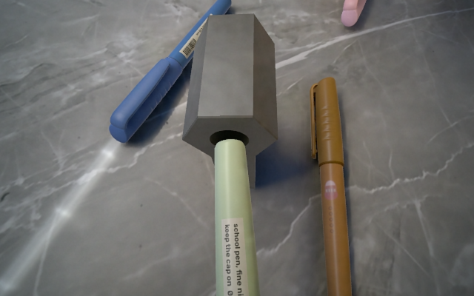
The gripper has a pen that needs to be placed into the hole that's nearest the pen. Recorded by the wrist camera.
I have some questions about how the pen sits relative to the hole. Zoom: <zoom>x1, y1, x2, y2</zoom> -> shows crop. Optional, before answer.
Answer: <zoom>170, 40, 400, 270</zoom>
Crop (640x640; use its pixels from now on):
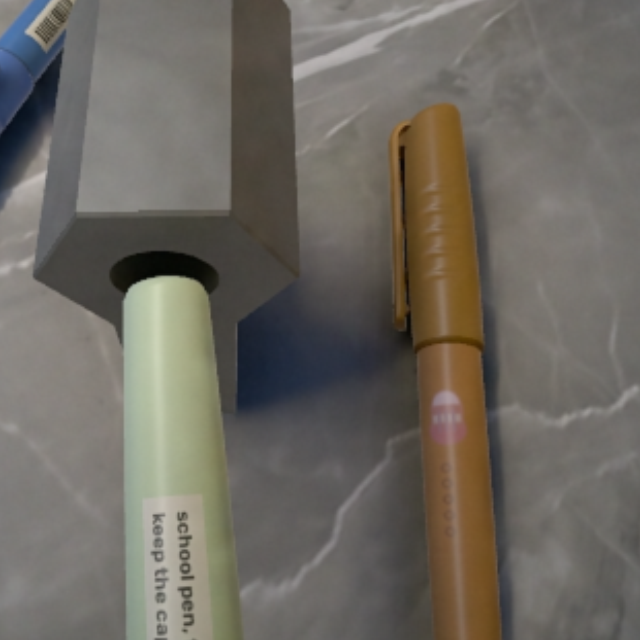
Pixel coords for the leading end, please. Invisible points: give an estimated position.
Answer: x=165, y=286
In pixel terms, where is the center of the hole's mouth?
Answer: x=164, y=278
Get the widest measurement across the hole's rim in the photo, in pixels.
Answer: 110 px
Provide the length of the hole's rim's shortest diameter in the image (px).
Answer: 52 px
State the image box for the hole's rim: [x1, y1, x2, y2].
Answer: [109, 250, 219, 303]
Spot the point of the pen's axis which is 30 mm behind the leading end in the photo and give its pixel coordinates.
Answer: x=181, y=559
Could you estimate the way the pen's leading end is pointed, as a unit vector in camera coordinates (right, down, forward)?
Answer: [-0.06, -0.93, 0.36]
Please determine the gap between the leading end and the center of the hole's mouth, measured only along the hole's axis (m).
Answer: 0.006 m
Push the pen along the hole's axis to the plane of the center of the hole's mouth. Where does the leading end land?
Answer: x=167, y=239
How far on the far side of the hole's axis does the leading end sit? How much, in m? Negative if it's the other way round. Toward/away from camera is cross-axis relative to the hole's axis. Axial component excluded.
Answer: -0.010
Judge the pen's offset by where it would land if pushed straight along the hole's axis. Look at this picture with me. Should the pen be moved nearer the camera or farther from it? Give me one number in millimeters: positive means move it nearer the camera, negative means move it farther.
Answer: -10 mm
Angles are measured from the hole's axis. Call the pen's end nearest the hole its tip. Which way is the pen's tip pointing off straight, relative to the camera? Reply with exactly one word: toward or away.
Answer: toward
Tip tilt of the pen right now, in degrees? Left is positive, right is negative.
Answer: +6°
